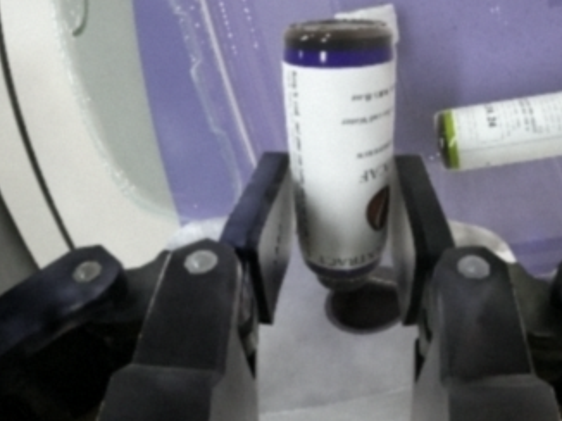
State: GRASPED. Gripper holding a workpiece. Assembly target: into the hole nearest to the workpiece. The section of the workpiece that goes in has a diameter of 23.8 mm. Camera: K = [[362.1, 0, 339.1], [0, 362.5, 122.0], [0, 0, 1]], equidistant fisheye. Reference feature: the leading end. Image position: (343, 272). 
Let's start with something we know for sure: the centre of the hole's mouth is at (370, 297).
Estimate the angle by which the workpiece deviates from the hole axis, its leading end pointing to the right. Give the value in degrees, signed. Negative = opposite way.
-13
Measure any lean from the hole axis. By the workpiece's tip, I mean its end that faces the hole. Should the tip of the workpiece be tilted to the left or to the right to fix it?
The tip should be tilted to the right.
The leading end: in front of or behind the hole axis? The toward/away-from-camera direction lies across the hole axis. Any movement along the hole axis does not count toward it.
In front
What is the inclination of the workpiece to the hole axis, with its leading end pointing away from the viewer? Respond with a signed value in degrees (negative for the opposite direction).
6
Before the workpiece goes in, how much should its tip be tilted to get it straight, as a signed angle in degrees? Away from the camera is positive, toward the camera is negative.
-6°
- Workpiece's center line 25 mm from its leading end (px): (341, 203)
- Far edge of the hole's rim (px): (360, 272)
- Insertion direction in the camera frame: [0.26, 0.91, 0.32]
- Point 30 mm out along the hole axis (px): (349, 234)
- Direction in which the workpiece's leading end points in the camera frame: [0.02, 0.92, 0.39]
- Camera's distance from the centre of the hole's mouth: 13.4 cm
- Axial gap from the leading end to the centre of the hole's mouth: 25.3 mm
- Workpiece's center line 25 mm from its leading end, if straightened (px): (318, 203)
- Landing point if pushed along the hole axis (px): (362, 323)
